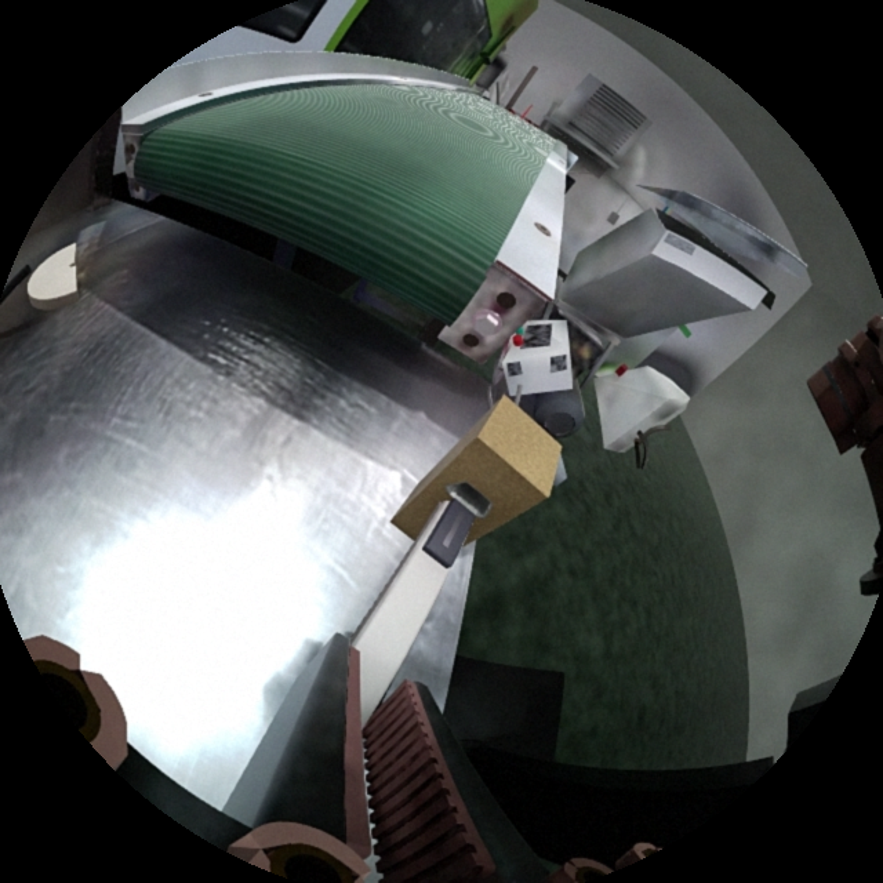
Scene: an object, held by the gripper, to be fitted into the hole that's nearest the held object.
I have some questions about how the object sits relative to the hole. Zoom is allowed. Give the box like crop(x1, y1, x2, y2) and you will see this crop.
crop(350, 450, 550, 650)
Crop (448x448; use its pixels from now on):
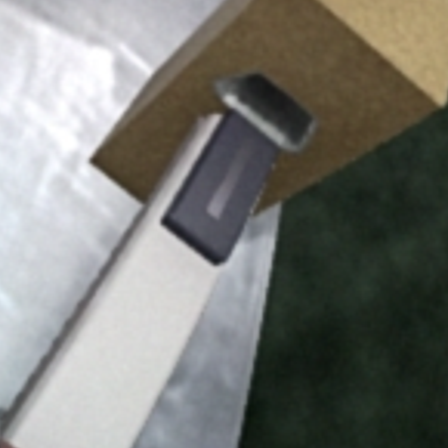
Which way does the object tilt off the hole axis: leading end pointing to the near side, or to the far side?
Far side
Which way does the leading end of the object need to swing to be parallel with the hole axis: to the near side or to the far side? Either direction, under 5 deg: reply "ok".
Near side
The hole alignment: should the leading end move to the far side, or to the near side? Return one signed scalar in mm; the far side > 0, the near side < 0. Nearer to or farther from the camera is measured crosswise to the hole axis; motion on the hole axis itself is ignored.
-5.0
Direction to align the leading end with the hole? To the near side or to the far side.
Near side
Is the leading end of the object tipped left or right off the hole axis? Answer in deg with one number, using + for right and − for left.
-1
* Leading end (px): (243, 135)
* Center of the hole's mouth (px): (268, 109)
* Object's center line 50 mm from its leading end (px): (117, 360)
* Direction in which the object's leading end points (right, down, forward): [0.37, -0.46, 0.80]
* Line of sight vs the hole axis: 50 deg
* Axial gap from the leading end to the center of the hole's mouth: 4.0 mm
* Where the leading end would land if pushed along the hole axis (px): (251, 121)
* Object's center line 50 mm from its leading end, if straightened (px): (104, 370)
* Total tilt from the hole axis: 7 deg
